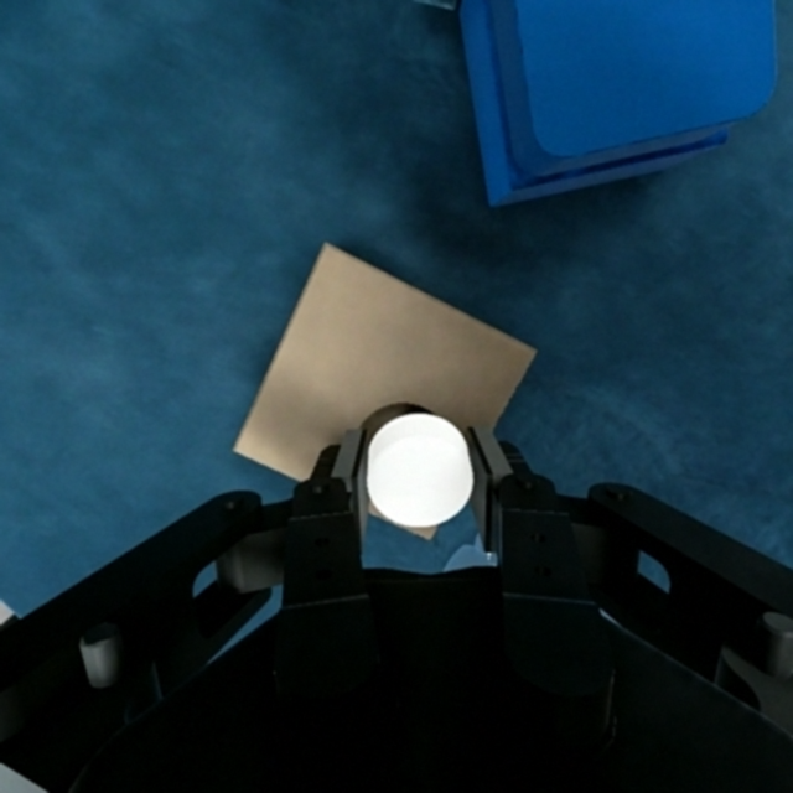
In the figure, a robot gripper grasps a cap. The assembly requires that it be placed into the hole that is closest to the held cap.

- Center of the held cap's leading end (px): (418, 459)
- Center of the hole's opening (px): (402, 451)
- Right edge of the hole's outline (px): (452, 447)
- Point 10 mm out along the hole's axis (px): (402, 461)
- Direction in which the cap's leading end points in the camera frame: [0.00, -0.39, 0.92]
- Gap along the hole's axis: 9 mm
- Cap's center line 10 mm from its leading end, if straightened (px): (419, 470)
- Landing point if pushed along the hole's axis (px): (416, 449)
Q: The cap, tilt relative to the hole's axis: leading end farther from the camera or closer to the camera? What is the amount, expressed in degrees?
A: 10° closer
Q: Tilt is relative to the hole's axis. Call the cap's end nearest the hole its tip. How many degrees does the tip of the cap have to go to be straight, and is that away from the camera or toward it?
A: 10°, away from the camera
